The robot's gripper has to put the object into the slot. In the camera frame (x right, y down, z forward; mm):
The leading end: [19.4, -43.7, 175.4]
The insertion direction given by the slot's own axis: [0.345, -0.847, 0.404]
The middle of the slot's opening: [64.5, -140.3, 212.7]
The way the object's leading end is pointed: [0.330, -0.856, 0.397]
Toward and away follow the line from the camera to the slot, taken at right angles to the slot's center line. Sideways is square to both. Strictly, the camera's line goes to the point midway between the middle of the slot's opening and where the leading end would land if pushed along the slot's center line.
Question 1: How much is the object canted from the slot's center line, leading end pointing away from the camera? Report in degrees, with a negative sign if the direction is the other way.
0
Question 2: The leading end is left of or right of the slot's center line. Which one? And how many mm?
5.6 mm left
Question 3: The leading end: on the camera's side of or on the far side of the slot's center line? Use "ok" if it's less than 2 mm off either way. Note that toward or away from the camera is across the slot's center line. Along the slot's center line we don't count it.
far side
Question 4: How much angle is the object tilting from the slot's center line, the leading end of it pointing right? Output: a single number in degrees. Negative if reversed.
-1
